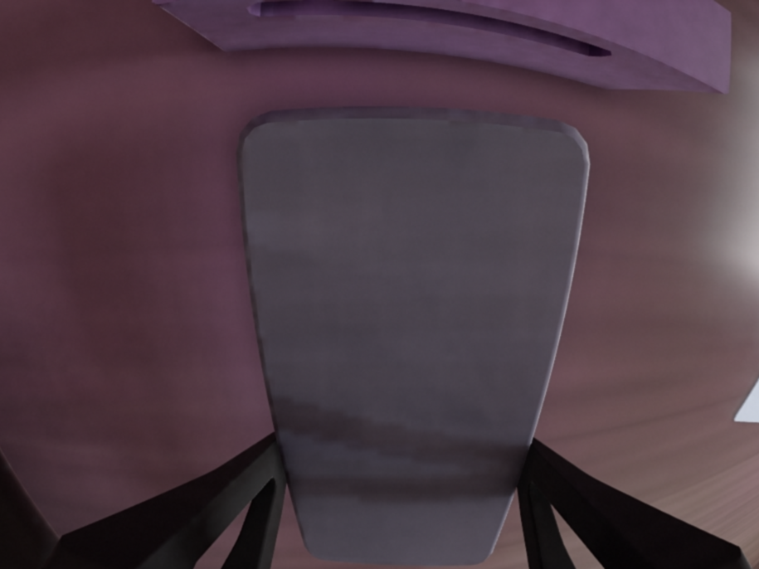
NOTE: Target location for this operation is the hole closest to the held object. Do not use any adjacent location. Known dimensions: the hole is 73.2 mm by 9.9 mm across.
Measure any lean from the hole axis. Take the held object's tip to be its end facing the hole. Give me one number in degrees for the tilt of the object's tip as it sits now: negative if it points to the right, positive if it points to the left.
+2°
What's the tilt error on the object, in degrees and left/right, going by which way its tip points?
2° left
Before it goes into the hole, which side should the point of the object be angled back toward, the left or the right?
It should be angled back toward the right.
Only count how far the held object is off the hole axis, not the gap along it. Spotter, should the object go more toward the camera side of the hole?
Yes
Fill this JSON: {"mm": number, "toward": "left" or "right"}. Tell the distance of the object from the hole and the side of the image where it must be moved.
{"mm": 5, "toward": "right"}
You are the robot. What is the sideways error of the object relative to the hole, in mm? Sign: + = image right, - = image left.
-5 mm
